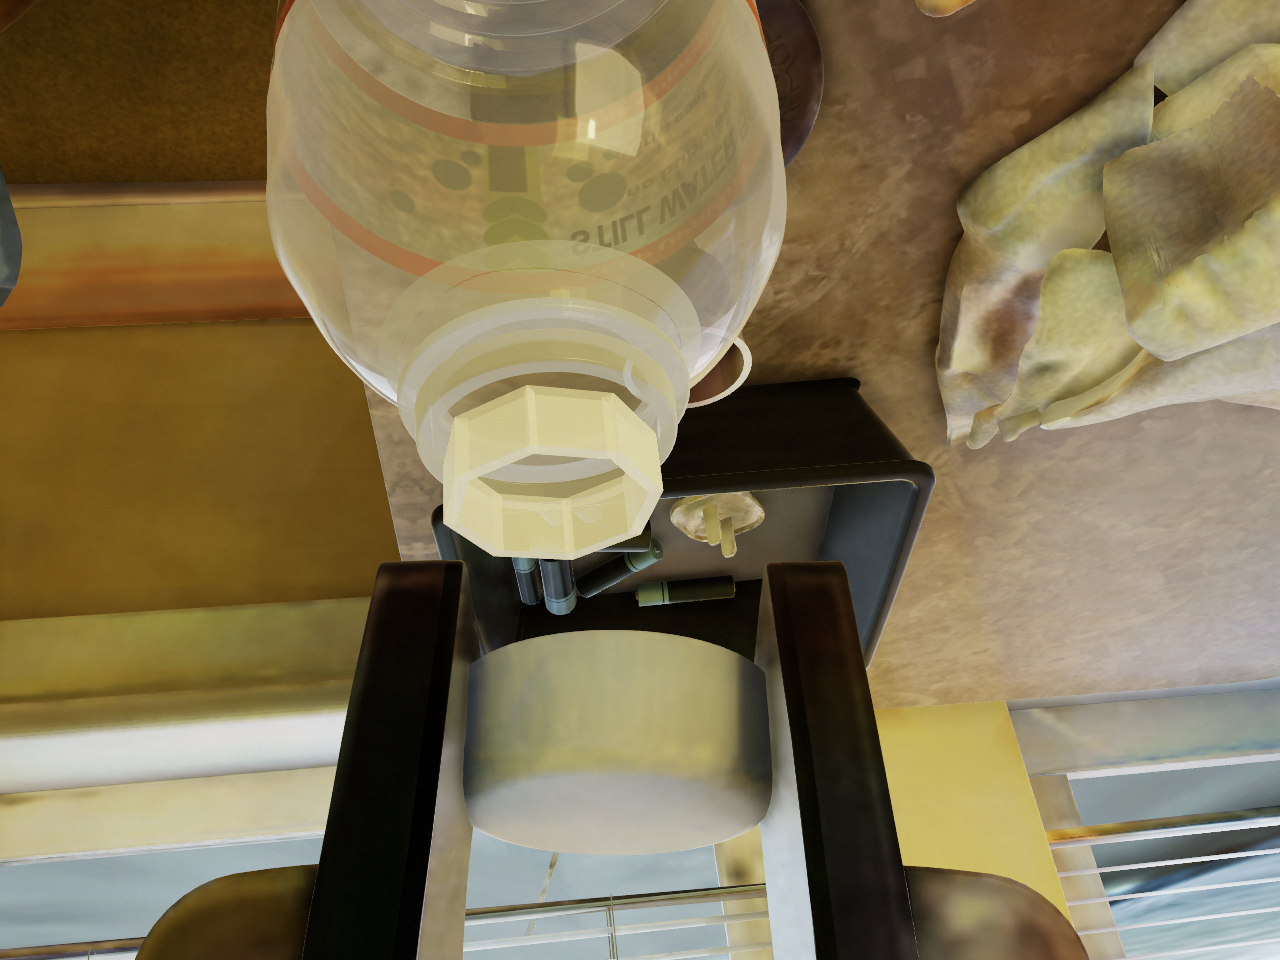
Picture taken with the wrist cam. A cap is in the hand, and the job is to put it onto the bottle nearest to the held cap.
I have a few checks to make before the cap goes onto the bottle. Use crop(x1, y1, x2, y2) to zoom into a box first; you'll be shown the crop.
crop(80, 190, 840, 950)
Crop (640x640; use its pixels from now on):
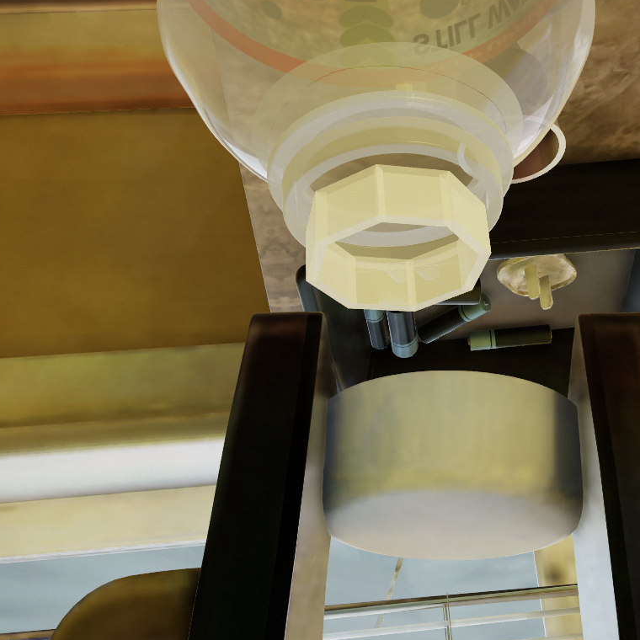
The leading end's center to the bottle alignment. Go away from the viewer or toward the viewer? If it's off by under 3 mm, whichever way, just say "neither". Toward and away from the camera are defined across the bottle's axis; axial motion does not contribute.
Away
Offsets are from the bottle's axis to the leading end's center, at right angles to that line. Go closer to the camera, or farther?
Farther.
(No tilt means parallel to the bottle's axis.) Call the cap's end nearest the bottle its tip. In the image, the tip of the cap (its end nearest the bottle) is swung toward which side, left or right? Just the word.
right
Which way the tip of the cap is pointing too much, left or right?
It points too much to the right.
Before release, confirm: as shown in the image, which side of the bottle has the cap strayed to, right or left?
Right
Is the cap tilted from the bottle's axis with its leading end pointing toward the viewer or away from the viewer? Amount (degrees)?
1° toward
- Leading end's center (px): x=449, y=425
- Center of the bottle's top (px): x=398, y=267
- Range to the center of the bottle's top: 12.2 cm
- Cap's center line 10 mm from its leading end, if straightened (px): x=458, y=518
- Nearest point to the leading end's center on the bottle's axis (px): x=410, y=447
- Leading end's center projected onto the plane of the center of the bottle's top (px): x=432, y=241
